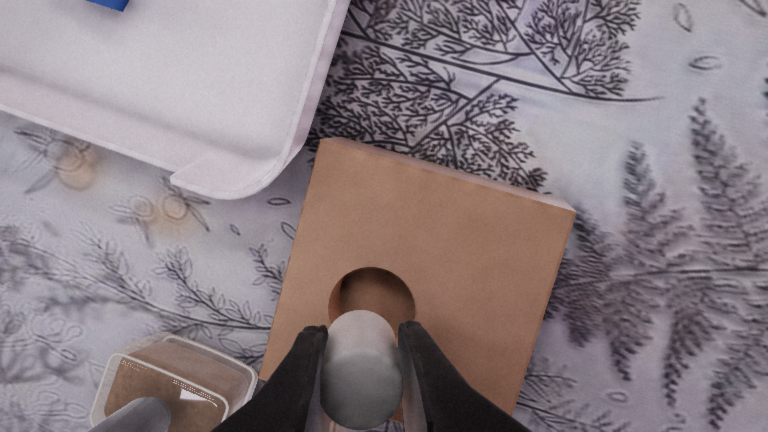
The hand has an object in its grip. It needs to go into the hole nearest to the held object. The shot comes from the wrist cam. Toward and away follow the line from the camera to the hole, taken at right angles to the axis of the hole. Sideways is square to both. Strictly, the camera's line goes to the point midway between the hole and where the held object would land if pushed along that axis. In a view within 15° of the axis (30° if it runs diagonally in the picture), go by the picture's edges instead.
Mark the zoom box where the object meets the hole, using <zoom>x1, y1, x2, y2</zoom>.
<zoom>240, 190, 470, 420</zoom>
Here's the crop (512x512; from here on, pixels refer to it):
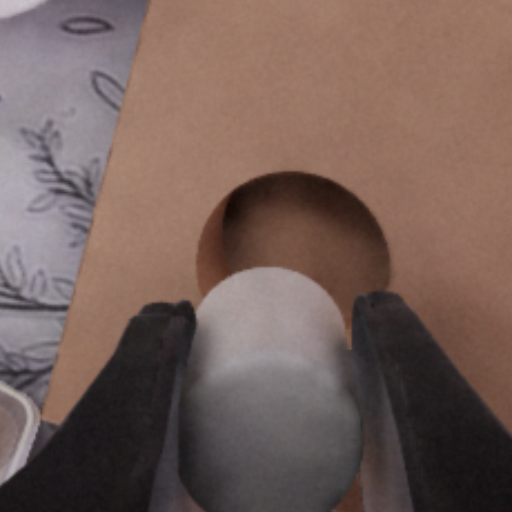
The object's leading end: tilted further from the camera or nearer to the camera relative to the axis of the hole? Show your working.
Leading end at [267, 344]
20 mm back along its center line: [268, 410]
If it were straight, that would be at [229, 414]
The difference has a component of 22.0 px nearer to the camera
At about 11.63 px/mm, that's 22.0 / 11.63 = 1.9 mm
Its rear end leans asin(1.9 / 20) = 5° that way, so its leading end points further from the camera
Final answer: Further
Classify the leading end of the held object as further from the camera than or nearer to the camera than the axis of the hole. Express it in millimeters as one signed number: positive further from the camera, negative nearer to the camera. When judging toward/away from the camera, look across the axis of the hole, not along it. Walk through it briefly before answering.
Leading end at [267, 344], hole at [292, 268]
Gap along the axis ≈ 17.2 mm
Pushed straight in, it lands at [293, 295]
Its miss has a component of 23.5 px further from the camera
Scale that way ≈ 9.31 px/mm
Offset = 23.5 / 9.31 = 2.5 mm
Final answer: 2.5
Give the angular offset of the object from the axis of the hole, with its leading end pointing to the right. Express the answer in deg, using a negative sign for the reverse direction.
-7
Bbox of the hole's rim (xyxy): [196, 171, 390, 363]
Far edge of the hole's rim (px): [246, 350]
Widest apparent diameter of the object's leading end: 158 px
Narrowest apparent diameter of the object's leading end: 153 px
